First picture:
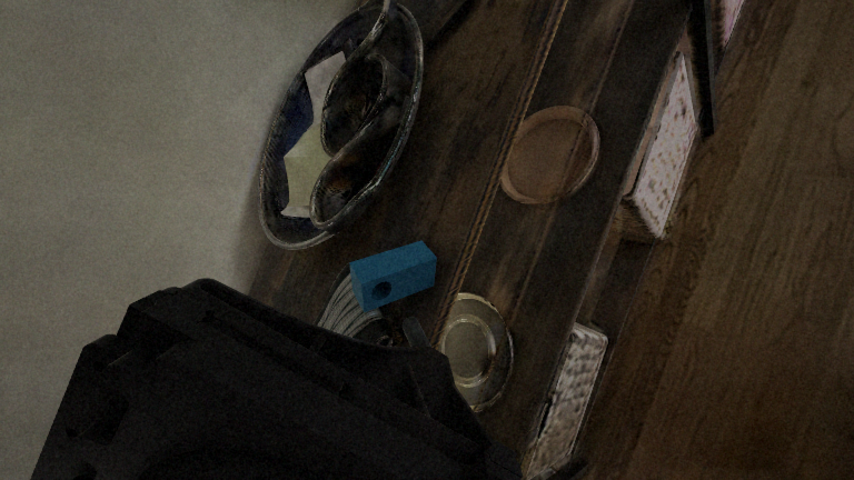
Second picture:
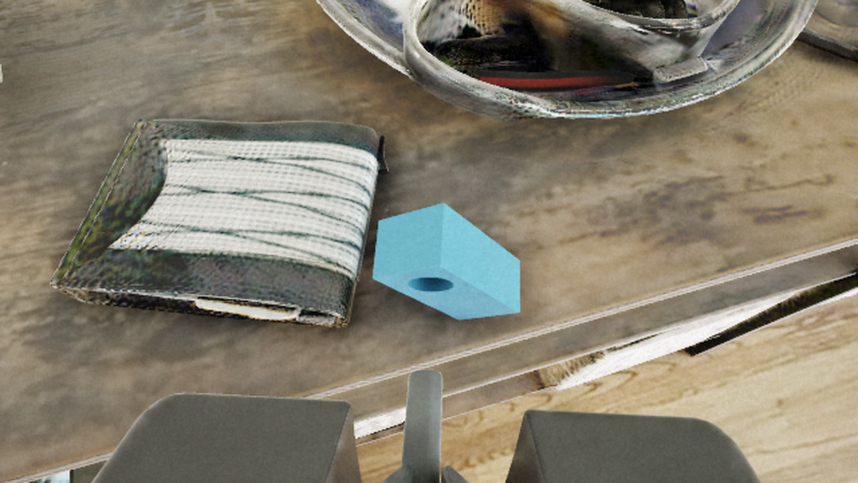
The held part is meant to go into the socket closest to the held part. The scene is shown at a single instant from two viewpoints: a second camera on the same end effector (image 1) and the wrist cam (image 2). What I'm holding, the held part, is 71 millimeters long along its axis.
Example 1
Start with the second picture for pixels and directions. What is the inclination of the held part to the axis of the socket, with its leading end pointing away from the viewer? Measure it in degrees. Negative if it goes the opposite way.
10
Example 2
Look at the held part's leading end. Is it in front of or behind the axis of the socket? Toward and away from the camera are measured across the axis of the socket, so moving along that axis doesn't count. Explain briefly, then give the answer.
The second picture: leading end at x=426, y=372, socket at x=430, y=284
The first picture: leading end at x=409, y=322, socket at x=381, y=291
Let g be the gap along the axis, d the offset away from the second picture's camera, and s the offset to the right in the second picture
s ≈ 0.4 mm
In the second picture it looks 28.9 mm out along the axis: 0.95 g + 0.33 d = 28.9
In the first picture it looks 4.1 mm across the axis (right is positive): 0.56 d + 0.83 s = 4.1
Solving: g = 28.1 mm, d = 6.7 mm
Answer: Behind
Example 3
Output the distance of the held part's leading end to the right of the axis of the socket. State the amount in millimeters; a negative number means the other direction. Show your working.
Leading end at x=426, y=372, socket at x=430, y=284
Gap along the axis ≈ 28.2 mm
Pushed straight in, it lands at x=431, y=291
Its miss has a component of 1.1 px to the right
Scale that way ≈ 2.89 px/mm
Offset = 1.1 / 2.89 = 0.4 mm
Answer: 0.4
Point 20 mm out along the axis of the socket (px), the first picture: x=394, y=312
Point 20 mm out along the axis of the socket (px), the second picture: x=426, y=343
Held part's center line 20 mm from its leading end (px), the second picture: x=422, y=435
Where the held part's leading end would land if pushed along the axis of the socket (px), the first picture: x=389, y=292
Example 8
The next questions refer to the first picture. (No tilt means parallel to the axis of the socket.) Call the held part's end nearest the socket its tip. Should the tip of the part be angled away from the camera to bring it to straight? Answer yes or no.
no
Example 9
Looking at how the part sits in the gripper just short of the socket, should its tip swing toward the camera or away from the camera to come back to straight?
Its tip should swing 8° toward the camera.
